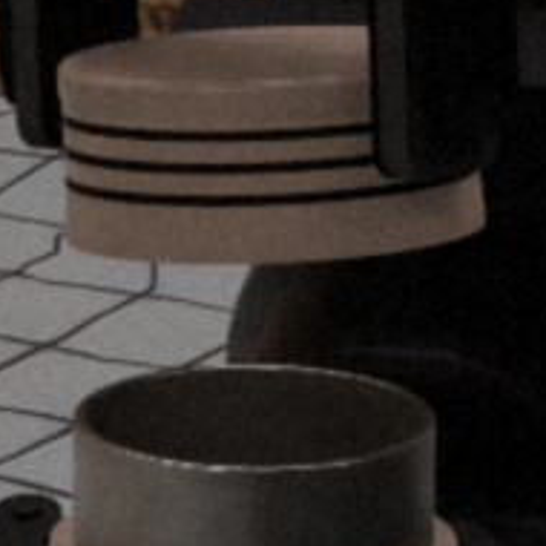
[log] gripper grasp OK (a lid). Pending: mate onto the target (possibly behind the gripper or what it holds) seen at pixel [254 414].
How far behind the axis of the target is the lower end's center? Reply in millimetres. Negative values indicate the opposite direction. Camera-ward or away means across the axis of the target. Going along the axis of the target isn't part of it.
-4.9

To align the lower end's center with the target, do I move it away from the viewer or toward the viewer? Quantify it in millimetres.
4.9 mm away

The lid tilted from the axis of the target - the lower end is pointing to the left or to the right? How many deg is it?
3° right

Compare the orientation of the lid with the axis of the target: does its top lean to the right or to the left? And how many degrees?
3° left

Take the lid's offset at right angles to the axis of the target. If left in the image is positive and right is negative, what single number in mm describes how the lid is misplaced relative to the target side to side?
-2.9 mm

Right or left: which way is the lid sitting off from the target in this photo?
right

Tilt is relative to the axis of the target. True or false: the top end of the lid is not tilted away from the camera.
False

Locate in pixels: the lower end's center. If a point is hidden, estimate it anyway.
(274,230)

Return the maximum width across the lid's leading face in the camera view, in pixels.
420

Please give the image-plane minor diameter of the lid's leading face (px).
64

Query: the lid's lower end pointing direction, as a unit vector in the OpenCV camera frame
[0.04, 0.99, 0.16]

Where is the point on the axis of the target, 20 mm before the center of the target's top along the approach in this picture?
(255,287)

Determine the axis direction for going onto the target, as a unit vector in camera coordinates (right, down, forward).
[0.00, 0.96, 0.28]

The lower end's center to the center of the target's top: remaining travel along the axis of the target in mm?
30.3 mm

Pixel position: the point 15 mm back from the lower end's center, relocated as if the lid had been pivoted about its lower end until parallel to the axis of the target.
(275,133)

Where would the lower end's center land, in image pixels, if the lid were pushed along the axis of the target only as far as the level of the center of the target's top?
(273,423)

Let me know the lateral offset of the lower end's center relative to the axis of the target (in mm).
5.7
